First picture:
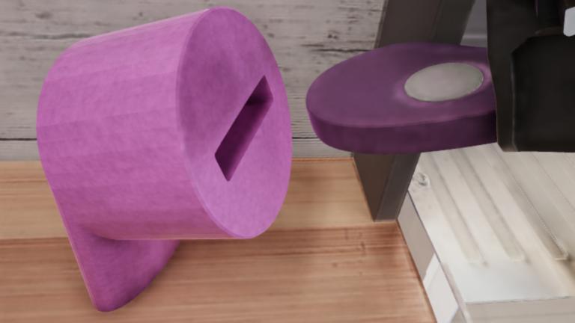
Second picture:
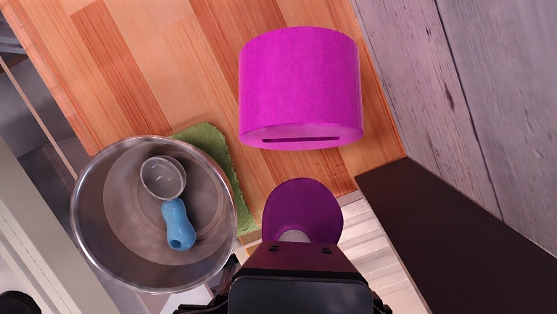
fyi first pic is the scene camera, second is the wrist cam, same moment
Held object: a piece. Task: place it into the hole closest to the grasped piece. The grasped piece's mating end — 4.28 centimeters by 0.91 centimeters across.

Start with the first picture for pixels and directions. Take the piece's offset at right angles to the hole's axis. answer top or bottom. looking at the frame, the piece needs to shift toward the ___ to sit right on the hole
bottom
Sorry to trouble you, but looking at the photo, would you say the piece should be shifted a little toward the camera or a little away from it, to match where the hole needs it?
away
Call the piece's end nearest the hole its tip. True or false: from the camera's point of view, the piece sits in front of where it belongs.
True
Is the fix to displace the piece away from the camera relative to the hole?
Yes
